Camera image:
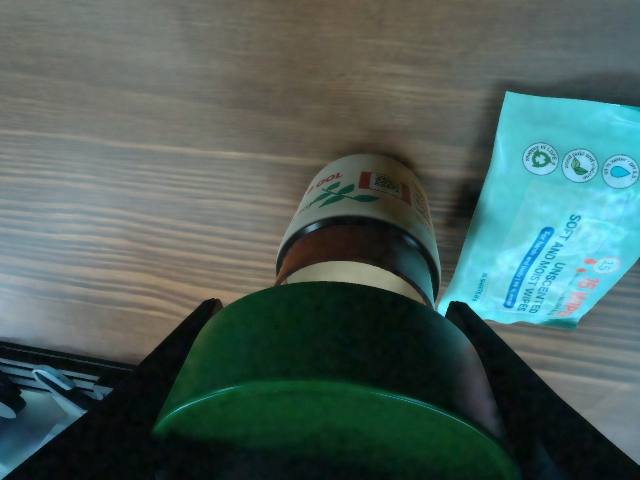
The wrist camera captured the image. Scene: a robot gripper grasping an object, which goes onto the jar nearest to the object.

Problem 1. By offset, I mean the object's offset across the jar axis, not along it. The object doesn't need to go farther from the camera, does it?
Yes, it does.

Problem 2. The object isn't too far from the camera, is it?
No, it isn't.

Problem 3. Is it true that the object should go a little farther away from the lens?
Yes

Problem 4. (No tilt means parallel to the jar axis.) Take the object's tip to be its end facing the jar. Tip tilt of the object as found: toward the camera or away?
As found, the tip is tilted 4° away from the camera.

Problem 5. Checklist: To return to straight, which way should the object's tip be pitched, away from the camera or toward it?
The tip should be pitched 4° toward the camera.

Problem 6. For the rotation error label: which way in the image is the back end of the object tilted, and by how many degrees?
Right, 5°

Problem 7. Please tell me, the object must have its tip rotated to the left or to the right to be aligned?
To the right.
